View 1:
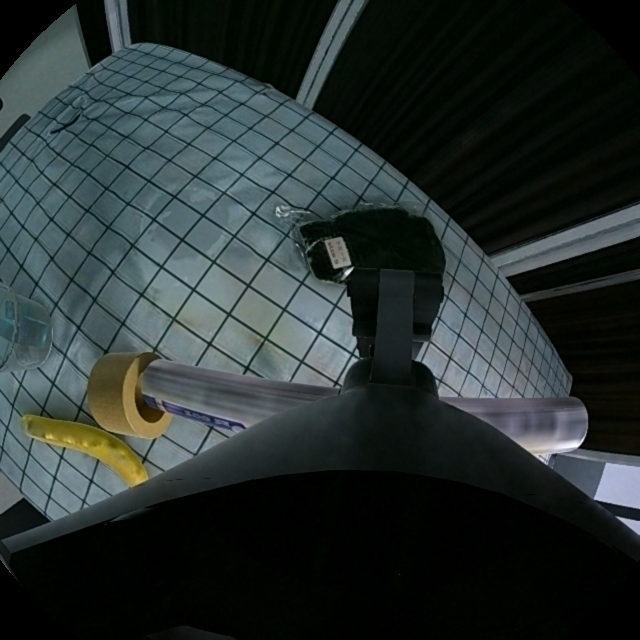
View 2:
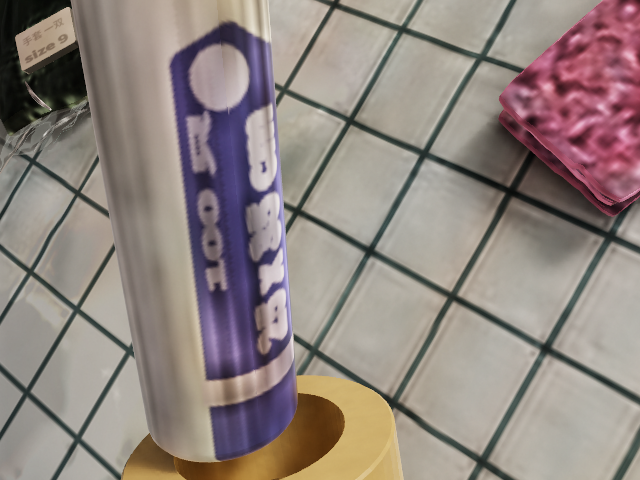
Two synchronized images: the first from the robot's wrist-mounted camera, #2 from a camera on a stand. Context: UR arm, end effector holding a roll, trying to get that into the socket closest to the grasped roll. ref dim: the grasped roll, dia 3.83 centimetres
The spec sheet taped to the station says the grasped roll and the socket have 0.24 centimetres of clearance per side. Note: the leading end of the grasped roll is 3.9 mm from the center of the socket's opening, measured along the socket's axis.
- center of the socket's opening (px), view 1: (152, 395)
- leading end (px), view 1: (156, 382)
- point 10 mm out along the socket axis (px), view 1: (162, 396)
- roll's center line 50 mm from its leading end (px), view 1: (207, 396)
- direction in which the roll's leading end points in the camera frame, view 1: [-0.98, -0.07, 0.21]
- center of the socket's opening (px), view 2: (260, 433)
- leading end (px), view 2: (225, 415)
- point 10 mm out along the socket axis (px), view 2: (253, 396)
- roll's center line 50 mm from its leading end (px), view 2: (202, 233)
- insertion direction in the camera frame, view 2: [0.16, 0.98, 0.15]
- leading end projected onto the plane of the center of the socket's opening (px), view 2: (228, 429)
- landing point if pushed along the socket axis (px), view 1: (152, 382)
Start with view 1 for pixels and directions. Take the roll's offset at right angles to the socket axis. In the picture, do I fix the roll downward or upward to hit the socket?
Fix it downward in the picture.
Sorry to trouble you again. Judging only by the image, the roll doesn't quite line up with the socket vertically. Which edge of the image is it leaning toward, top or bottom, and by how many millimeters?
Top, 10.1 mm
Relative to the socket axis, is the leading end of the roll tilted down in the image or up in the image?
up
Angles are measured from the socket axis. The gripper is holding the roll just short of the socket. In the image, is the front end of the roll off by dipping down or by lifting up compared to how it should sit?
up
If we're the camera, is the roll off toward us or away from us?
away from us
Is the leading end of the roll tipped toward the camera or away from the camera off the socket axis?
away
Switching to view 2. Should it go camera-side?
Yes.
